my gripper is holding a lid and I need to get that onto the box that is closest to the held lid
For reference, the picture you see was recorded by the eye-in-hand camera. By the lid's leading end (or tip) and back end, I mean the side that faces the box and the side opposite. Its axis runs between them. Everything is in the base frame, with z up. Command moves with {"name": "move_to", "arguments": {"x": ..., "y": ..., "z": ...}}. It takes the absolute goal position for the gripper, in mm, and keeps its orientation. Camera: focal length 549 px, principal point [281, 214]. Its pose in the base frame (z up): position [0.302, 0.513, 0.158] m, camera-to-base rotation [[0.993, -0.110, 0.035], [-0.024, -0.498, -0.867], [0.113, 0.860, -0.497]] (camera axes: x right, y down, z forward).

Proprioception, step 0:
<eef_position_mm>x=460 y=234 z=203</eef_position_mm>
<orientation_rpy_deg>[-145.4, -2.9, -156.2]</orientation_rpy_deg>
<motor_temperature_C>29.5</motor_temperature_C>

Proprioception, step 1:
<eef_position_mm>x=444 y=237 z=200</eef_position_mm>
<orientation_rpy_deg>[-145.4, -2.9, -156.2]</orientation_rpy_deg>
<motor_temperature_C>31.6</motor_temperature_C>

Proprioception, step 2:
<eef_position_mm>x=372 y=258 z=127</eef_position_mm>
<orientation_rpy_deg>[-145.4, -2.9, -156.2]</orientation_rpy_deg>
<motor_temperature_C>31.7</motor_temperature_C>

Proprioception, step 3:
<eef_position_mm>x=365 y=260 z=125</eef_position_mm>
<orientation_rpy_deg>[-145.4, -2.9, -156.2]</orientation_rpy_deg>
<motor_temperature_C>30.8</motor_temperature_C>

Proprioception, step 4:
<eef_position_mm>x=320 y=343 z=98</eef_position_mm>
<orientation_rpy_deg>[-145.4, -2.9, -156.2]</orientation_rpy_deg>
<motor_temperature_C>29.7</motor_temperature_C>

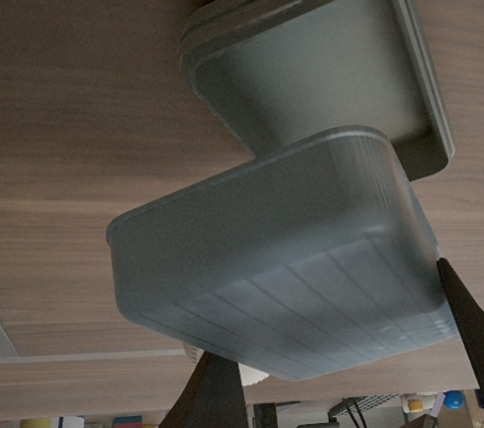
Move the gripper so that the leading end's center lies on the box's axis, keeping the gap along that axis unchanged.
{"name": "move_to", "arguments": {"x": 340, "y": 336, "z": 98}}
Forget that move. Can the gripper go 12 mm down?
{"name": "move_to", "arguments": {"x": 320, "y": 343, "z": 86}}
